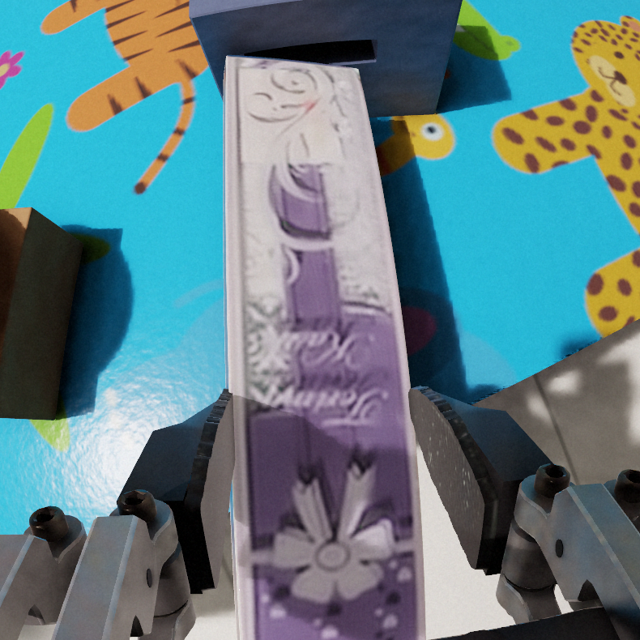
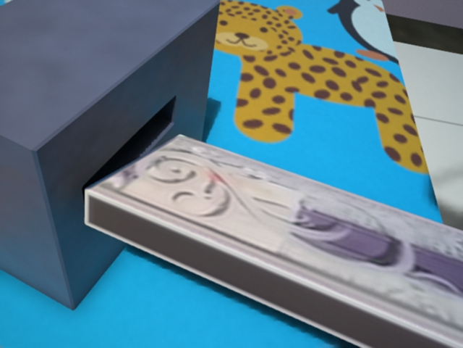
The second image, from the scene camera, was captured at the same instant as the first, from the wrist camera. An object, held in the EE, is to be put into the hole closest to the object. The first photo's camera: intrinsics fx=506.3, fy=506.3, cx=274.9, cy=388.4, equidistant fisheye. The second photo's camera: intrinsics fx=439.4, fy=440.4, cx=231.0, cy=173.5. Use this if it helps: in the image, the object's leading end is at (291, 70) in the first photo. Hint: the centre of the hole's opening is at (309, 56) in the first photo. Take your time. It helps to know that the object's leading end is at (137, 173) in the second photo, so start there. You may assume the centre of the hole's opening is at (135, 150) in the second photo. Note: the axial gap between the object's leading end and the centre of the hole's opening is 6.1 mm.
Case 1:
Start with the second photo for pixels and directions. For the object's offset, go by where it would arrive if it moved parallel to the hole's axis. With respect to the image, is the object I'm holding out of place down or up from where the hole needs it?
down

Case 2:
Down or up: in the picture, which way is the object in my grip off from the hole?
down

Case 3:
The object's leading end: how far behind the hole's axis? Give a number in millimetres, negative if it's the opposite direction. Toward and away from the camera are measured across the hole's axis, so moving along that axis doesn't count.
-4.6

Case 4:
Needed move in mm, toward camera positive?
-4.6 mm

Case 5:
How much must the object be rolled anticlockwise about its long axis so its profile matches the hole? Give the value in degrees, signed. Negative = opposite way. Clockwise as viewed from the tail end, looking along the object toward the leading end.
18

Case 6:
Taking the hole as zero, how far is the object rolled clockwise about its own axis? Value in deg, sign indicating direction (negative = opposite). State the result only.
18

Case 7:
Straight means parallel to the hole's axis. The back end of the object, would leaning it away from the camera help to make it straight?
Yes

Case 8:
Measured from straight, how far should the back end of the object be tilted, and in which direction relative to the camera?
6°, away from the camera

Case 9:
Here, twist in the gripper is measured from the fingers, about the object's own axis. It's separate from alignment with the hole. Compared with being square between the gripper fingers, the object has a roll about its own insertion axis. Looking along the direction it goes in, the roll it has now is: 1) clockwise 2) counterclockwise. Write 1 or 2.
1
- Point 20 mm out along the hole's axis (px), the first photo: (315, 95)
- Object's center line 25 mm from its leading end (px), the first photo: (296, 117)
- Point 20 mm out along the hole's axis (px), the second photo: (188, 176)
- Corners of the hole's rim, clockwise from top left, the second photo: (81, 186), (176, 93), (174, 125), (86, 218)
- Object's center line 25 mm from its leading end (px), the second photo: (208, 200)
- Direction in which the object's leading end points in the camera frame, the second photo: [-0.90, -0.32, 0.30]
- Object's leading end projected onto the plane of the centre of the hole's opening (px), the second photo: (121, 165)
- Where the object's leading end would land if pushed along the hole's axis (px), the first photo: (289, 59)

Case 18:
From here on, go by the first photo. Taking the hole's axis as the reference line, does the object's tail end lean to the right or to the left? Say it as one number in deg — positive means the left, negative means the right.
1
